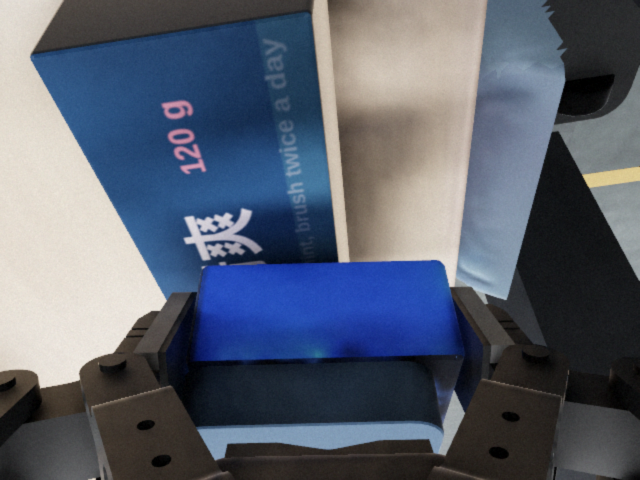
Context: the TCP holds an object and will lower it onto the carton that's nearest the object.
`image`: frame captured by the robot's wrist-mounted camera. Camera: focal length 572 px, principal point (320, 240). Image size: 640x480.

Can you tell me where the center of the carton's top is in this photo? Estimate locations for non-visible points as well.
(251, 283)
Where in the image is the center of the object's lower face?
(321, 331)
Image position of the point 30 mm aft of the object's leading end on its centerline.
(323, 425)
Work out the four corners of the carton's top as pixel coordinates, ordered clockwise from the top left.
(22, 50), (314, 10), (355, 388), (223, 405)
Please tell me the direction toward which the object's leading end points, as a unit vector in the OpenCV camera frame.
[-0.02, -0.71, 0.70]
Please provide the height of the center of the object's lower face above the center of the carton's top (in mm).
10.4 mm
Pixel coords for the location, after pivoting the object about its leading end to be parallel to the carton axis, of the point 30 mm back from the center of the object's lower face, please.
(331, 429)
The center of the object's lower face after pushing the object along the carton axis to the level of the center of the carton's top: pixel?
(318, 302)
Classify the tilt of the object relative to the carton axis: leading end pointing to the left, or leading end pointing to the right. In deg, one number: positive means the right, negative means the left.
4.0
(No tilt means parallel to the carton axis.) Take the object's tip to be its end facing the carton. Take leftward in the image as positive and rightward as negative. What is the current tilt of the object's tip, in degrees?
-4.0°
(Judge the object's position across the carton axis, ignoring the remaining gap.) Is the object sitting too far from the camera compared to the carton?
Yes
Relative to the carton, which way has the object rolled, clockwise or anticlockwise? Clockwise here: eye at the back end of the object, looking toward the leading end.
Clockwise
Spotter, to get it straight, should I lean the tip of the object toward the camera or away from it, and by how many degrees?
Toward the camera, 5.5°
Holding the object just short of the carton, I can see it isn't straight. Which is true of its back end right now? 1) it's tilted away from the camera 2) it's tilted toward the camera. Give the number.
2
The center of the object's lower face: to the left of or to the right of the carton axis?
Right
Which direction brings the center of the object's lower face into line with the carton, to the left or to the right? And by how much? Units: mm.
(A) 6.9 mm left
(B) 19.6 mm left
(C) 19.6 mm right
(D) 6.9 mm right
B
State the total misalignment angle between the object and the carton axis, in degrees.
6.8°
